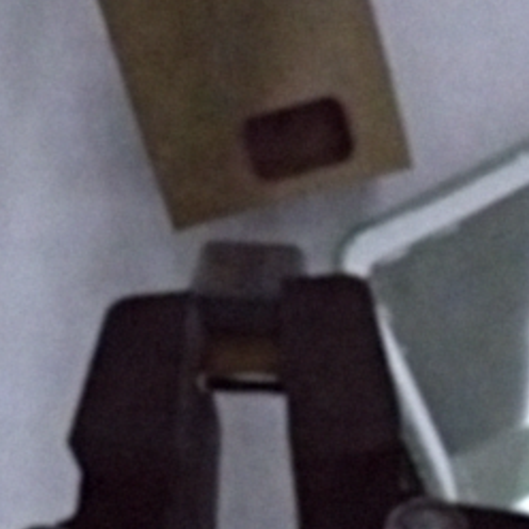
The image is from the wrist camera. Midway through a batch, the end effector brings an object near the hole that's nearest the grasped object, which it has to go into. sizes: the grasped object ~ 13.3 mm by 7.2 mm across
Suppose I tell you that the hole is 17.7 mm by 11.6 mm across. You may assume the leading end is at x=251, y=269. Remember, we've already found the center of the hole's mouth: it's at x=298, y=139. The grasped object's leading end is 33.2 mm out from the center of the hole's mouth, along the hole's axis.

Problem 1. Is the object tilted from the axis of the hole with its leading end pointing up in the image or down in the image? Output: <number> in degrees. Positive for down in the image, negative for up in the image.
-1

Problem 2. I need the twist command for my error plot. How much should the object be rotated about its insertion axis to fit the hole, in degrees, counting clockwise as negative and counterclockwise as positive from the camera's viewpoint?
19°

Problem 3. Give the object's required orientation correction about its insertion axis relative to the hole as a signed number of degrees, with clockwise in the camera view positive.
-19°

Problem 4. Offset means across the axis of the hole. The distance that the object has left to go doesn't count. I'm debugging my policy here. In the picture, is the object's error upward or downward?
Downward

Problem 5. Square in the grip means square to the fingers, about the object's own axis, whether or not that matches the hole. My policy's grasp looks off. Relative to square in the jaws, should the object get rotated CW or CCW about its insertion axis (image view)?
CCW
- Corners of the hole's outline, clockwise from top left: x=237, y=120, x=340, y=92, x=358, y=159, x=257, y=186
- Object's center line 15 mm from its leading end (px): x=248, y=326
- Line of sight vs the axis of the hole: 10 degrees
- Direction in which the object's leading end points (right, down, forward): [0.07, -0.35, 0.94]
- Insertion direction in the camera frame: [0.08, -0.33, 0.94]
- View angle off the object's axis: 22 degrees
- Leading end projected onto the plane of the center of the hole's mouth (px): x=257, y=198
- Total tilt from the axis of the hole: 1 degree
